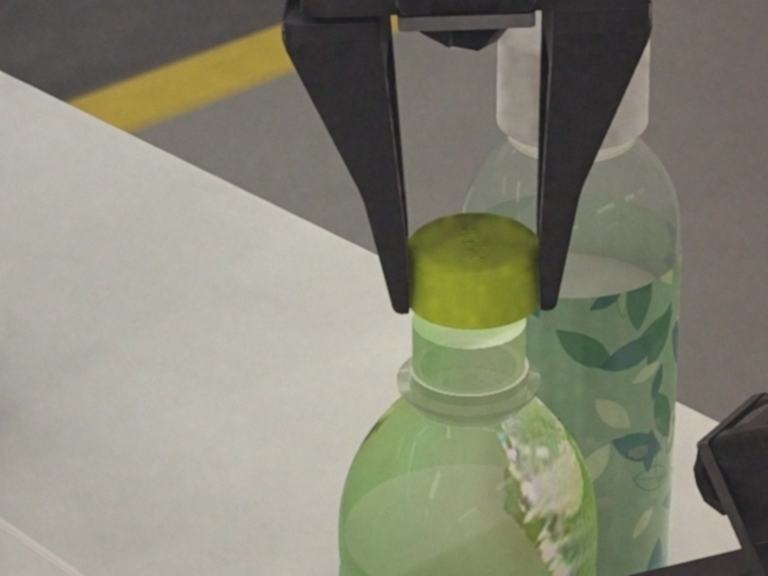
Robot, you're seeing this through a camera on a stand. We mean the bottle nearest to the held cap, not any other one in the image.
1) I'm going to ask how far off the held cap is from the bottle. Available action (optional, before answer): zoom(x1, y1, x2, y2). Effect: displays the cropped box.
zoom(390, 200, 600, 410)
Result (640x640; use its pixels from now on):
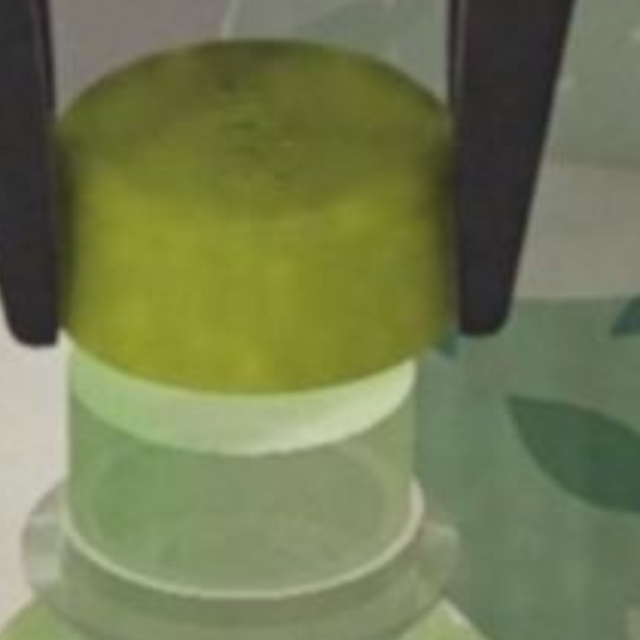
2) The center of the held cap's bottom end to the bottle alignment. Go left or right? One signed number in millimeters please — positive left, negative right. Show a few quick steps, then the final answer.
Lower end at (255, 291), bottle at (240, 365)
Gap along the axis ≈ 7.2 mm
Pushed straight on, it lands at (256, 376)
Its miss has a component of 15.7 px right
Scale that way ≈ 13.58 px/mm
Offset = 15.7 / 13.58 = 1.2 mm
Answer: 1.2
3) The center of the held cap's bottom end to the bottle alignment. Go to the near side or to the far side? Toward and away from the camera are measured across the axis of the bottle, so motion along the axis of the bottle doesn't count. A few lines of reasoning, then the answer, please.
Lower end at (255, 291), bottle at (240, 365)
Gap along the axis ≈ 7.2 mm
Pushed straight on, it lands at (256, 376)
Its miss has a component of 11.6 px to the near side
Scale that way ≈ 6.77 px/mm
Offset = 11.6 / 6.77 = 1.7 mm
Answer: far side
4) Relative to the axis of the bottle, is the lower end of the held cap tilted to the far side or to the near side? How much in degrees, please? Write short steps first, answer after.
Lower end at (255, 291)
10 mm back along its center line: (254, 171)
If it were straight, that would be at (255, 171)
The difference has a component of 0.3 px to the near side
At about 6.58 px/mm, that's 0.3 / 6.58 = 0.0 mm
Its tail end leans asin(0.0 / 10) = 0° that way
Answer: 0 degrees
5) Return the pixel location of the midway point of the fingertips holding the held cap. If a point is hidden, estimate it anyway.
(257, 316)
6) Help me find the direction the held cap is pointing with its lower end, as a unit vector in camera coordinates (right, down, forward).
[0.03, 0.87, 0.49]
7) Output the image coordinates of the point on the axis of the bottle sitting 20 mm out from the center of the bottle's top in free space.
(239, 126)
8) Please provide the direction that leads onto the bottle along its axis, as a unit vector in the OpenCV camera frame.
[0.02, 0.87, 0.49]
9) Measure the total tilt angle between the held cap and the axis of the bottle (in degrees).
1
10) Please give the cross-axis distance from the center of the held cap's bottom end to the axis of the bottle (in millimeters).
2.1
